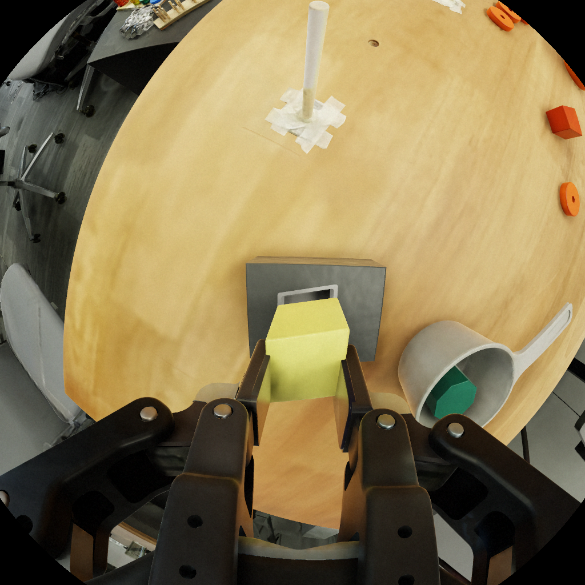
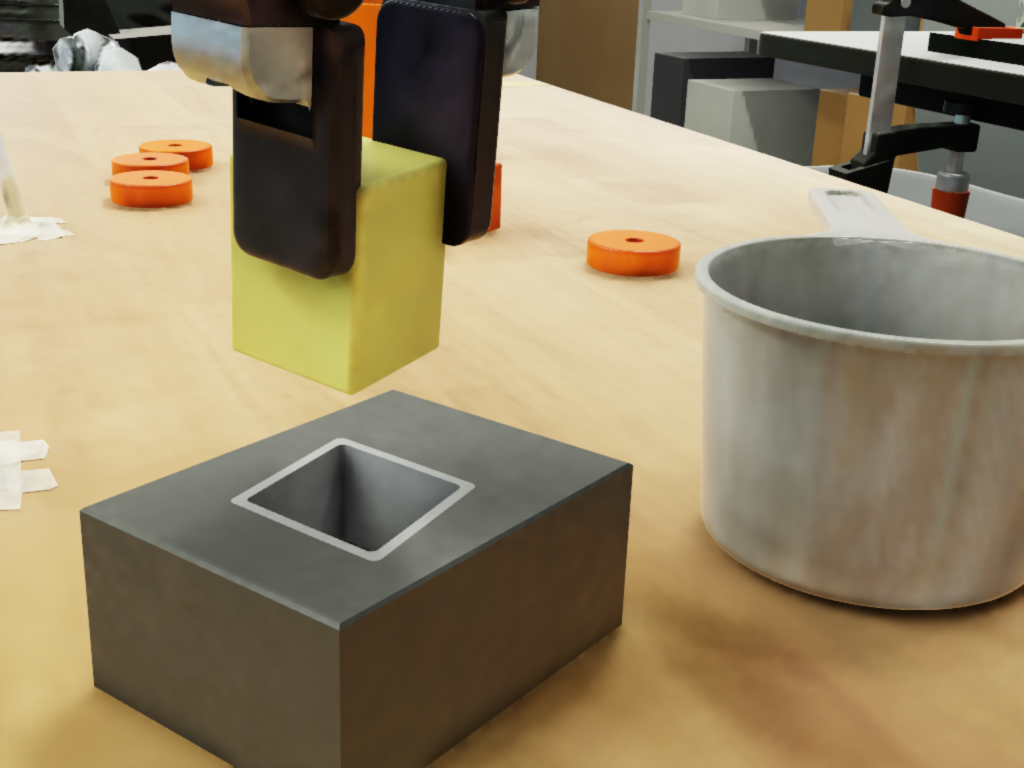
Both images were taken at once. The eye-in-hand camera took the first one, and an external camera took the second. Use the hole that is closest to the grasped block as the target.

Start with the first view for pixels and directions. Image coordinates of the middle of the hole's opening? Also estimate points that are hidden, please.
(306, 317)
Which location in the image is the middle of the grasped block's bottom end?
(306, 328)
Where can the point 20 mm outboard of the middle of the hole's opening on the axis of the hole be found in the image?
(306, 331)
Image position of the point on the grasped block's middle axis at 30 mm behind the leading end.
(306, 364)
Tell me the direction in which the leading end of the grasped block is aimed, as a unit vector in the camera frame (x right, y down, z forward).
[0.06, -0.30, 0.95]
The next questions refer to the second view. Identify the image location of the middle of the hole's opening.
(355, 493)
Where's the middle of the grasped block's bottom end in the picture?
(337, 350)
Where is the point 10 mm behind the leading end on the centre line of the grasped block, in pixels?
(339, 294)
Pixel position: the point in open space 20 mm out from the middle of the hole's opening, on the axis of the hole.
(355, 386)
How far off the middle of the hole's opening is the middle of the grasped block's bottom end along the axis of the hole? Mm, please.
25.5 mm
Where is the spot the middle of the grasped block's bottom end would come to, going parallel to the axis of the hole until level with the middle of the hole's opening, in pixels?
(339, 486)
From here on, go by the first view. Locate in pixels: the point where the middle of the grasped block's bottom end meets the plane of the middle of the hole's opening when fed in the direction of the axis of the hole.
(306, 310)
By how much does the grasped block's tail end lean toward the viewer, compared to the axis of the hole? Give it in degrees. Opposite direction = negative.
-2.8
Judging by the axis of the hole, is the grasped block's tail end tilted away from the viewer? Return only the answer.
Yes
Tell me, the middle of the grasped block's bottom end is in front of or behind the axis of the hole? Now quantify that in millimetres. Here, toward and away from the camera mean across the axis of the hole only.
In front, 4.1 mm
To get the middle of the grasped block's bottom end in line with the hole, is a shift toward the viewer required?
No
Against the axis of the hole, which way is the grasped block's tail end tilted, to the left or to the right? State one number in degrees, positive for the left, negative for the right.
0.3
